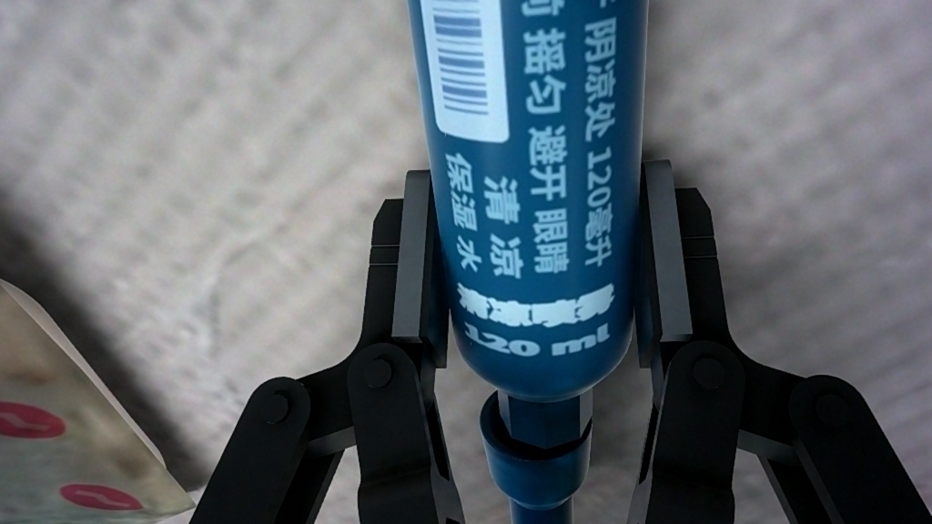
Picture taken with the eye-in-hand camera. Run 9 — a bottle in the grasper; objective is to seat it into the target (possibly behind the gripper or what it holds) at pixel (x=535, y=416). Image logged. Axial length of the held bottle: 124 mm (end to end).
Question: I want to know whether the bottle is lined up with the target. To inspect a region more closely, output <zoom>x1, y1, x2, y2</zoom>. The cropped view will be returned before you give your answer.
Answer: <zoom>330, 84, 770, 524</zoom>
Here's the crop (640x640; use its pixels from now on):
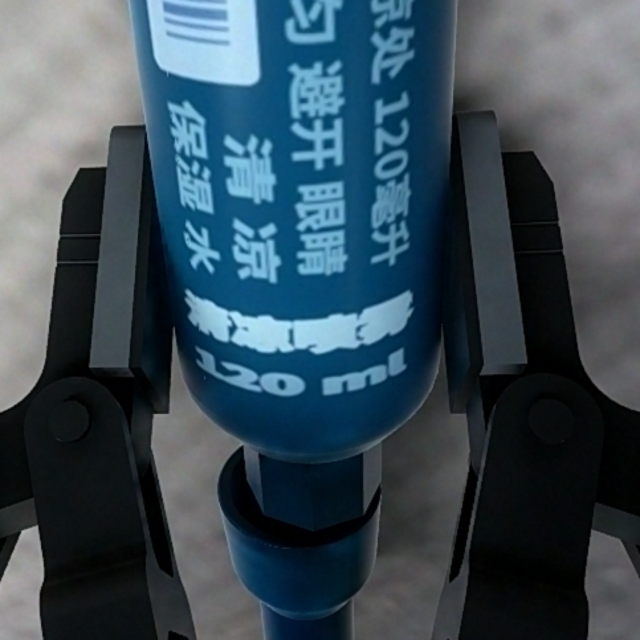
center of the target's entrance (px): [298, 483]
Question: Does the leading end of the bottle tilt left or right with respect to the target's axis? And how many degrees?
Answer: 0°
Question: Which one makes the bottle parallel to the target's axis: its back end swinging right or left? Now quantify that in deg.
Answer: 0°
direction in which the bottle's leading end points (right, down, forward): [0.10, 0.83, 0.54]
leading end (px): [313, 479]
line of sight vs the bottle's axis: 44°
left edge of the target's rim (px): [228, 486]
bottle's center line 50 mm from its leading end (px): [301, 225]
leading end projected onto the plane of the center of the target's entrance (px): [314, 492]
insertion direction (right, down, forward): [0.11, 0.83, 0.54]
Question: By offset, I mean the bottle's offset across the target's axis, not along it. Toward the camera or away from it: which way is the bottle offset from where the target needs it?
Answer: Toward
